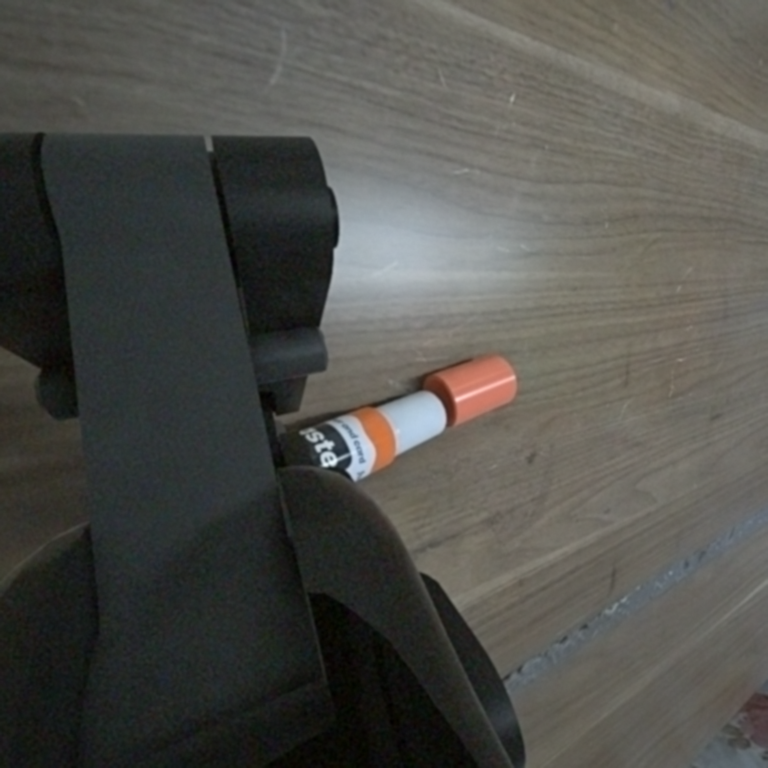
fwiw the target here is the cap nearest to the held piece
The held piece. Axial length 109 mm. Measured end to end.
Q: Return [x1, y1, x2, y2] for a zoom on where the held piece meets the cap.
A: [260, 280, 510, 530]
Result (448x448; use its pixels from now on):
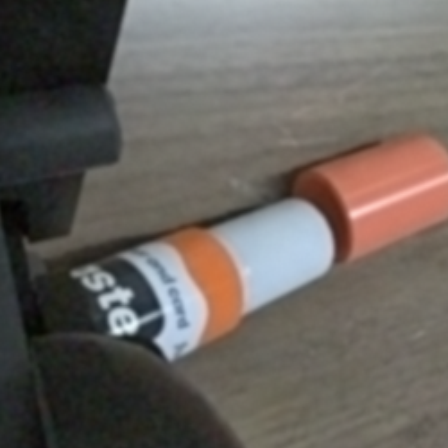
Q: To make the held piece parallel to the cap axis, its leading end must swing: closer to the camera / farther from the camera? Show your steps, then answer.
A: If it were straight, the held piece would be seen about 61° from end-on
It's seen about 46° from end-on
Its back end leans 61 - 46 = 15° closer to the camera, so its leading end points farther from the camera
Answer: closer
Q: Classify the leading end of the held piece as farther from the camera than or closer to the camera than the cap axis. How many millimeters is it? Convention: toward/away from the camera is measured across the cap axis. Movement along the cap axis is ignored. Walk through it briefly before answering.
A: Leading end at (301, 238), cap at (320, 218)
Gap along the axis ≈ 6.0 mm
Pushed straight in, it lands at (320, 230)
Its miss has a component of 4.8 px farther from the camera
Scale that way ≈ 2.03 px/mm
Offset = 4.8 / 2.03 = 2.4 mm
Answer: 2.4 mm farther
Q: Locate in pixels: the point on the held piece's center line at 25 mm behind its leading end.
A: (228, 270)
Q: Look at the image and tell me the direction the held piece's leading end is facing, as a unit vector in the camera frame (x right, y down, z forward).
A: [0.73, -0.24, 0.64]
